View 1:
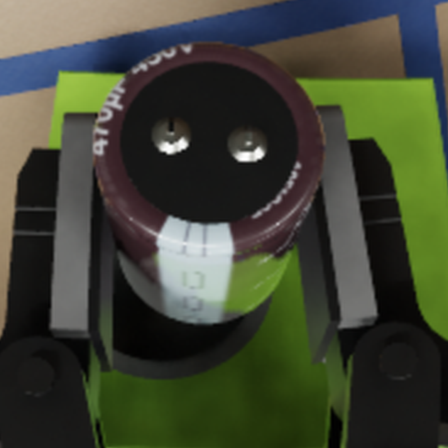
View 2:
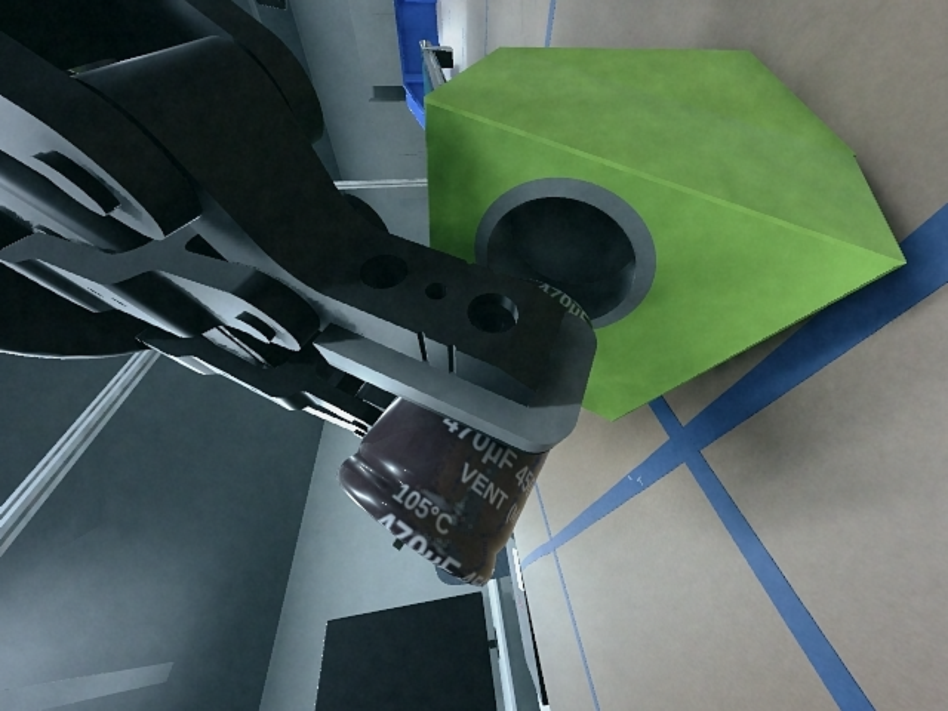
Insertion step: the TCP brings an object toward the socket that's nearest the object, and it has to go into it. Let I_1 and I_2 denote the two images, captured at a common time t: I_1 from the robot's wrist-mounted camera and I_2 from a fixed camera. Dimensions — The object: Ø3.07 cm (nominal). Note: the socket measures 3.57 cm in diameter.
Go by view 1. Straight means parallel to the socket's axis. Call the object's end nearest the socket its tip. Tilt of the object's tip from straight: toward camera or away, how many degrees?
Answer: Away, 6.7°
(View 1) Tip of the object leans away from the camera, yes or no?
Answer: Yes
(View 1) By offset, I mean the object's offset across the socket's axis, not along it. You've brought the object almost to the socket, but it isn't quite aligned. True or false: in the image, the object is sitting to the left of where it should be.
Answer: False
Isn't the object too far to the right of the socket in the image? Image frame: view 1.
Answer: Yes
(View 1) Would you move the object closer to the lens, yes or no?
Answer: Yes
